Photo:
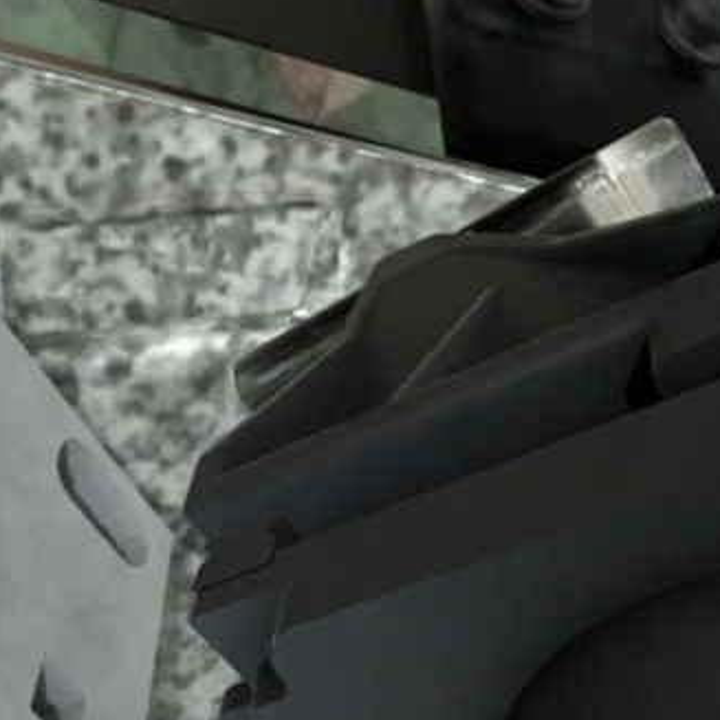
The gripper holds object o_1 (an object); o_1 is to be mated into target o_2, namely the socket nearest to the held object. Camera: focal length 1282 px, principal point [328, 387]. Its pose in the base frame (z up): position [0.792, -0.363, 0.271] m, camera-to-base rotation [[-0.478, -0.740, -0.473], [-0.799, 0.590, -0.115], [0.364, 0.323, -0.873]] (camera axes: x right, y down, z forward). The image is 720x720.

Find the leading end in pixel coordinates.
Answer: [268, 419]
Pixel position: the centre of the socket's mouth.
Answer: [104, 504]
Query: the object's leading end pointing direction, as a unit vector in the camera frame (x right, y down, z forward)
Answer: [-0.84, 0.47, 0.27]
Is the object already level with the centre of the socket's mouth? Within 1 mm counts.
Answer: no
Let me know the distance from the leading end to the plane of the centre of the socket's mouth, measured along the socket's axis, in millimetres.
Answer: 34.9
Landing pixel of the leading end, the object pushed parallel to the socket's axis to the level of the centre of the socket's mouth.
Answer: [95, 498]
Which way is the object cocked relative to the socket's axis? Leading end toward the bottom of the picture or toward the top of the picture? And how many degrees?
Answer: 5° down
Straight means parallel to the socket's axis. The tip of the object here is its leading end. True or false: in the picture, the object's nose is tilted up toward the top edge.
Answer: False
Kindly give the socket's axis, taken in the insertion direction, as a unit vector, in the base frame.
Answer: [0.00, 0.91, -0.42]
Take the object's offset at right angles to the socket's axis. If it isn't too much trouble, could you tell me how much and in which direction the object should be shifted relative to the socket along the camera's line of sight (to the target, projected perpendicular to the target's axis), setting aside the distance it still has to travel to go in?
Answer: 2.5 mm away from the camera
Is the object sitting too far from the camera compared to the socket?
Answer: No
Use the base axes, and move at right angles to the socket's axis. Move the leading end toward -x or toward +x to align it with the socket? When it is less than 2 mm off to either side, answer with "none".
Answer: -x
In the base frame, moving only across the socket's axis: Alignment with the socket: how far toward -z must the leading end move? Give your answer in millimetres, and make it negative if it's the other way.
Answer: 1.2
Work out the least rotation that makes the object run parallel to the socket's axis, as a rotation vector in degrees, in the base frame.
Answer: [-2, -2, -4]
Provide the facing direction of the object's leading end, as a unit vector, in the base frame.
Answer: [-0.07, 0.92, -0.39]
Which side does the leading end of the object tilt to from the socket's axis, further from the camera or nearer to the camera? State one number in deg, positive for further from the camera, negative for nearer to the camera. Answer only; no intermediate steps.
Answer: 0
